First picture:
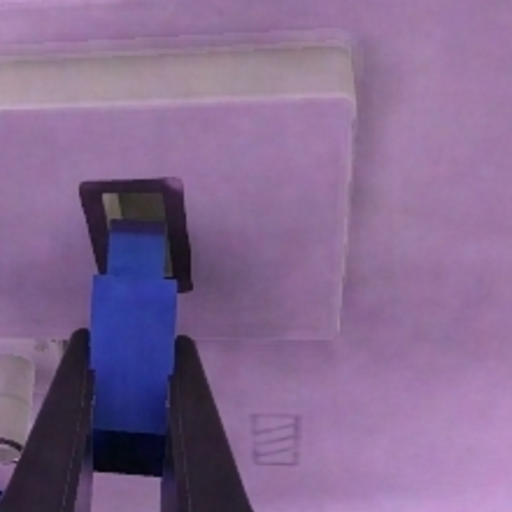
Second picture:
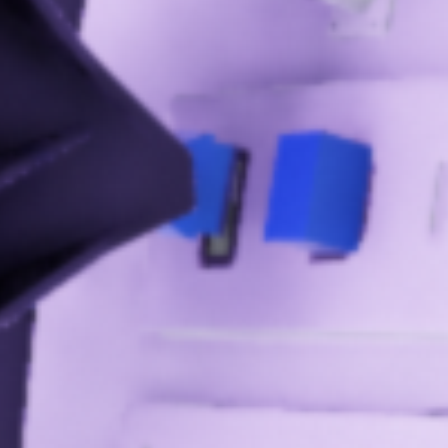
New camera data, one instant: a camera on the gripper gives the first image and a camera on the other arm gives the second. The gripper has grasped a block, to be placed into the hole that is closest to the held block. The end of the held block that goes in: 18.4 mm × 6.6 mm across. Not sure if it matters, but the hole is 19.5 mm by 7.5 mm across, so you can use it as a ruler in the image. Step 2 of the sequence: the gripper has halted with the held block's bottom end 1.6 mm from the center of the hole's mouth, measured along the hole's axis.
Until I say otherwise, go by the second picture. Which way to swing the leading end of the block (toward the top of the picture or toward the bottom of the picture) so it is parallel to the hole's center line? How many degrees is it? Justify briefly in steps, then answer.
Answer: Leading end at (222, 190)
10 mm back along its center line: (189, 185)
If it were straight, that would be at (190, 182)
The difference has a component of 3.2 px toward the bottom of the picture
At about 5.05 px/mm, that's 3.2 / 5.05 = 0.6 mm
Its rear end leans asin(0.6 / 10) = 3° that way, so its leading end points toward the top of the picture
=> Down, 3°
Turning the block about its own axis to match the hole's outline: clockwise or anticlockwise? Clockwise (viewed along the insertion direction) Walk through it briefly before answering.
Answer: Across its leading end, its midline runs from (214, 234) to (230, 145)
Matched to the hole, that would run from (218, 235) to (227, 145)
So it's rolled about 7° clockwise
=> Anticlockwise
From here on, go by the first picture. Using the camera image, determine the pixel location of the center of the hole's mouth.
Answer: (139, 240)
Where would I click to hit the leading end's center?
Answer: (135, 266)
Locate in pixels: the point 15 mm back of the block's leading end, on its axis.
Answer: (130, 368)
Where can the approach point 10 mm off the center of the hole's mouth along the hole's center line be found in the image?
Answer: (136, 308)
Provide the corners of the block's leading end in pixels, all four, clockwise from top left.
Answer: (110, 218), (165, 221), (159, 310), (109, 307)
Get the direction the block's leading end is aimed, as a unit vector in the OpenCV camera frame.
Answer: [0.12, -0.72, 0.68]
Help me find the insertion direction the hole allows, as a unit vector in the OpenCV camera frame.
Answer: [0.12, -0.76, 0.64]
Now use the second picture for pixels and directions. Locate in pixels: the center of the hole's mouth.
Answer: (223, 208)
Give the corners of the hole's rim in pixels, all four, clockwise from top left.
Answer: (219, 162), (241, 160), (228, 255), (205, 255)
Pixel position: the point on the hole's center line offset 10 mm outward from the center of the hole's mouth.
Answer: (191, 200)
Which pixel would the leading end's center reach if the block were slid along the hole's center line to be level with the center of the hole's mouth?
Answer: (227, 191)
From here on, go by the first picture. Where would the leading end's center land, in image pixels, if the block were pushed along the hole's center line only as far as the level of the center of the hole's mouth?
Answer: (136, 256)
